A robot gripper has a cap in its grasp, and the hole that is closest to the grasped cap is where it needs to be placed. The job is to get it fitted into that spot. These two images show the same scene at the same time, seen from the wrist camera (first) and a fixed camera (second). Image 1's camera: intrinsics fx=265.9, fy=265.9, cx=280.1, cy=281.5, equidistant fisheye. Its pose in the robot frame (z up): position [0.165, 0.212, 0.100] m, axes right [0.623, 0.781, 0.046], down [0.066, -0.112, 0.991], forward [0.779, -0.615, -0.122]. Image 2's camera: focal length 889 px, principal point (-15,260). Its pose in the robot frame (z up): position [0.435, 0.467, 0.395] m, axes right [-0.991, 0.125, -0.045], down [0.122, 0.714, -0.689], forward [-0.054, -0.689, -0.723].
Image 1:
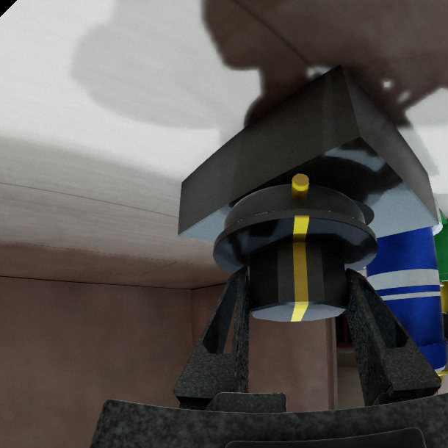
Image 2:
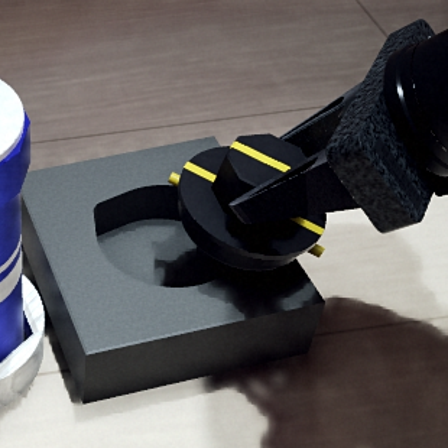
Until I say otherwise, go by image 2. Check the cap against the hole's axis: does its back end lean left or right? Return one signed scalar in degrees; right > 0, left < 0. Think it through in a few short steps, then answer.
Leading end at (240,223)
30 mm back along its center line: (259,184)
If it were straight, that would be at (249,181)
The difference has a component of 10.8 px right
At about 2.02 px/mm, that's 10.8 / 2.02 = 5.3 mm
Its back end leans asin(5.3 / 30) = 10° that way, so its leading end points left
=> +10

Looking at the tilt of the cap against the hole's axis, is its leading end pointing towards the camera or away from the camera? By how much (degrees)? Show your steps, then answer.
Leading end at (240,223)
30 mm back along its center line: (259,184)
If it were straight, that would be at (249,181)
The difference has a component of 0.9 px towards the camera
At about 1.27 px/mm, that's 0.9 / 1.27 = 0.7 mm
Its back end leans asin(0.7 / 30) = 1° that way, so its leading end points away from the camera
=> Away, 1 degree
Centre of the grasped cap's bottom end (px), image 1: (294,223)
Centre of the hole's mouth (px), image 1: (311,223)
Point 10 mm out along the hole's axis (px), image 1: (312,237)
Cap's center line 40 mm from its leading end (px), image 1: (297,301)
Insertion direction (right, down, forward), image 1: [-0.05, -0.99, 0.12]
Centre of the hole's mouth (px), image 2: (169,233)
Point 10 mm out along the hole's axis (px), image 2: (171,220)
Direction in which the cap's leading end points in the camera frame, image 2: [-0.12, 0.63, 0.77]
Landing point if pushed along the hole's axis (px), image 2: (236,238)
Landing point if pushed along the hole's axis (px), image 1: (292,202)

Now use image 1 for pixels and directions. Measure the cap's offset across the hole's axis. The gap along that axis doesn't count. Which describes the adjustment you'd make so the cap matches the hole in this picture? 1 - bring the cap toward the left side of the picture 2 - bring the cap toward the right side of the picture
2

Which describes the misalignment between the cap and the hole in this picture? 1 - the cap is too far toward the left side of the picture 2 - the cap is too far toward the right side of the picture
1
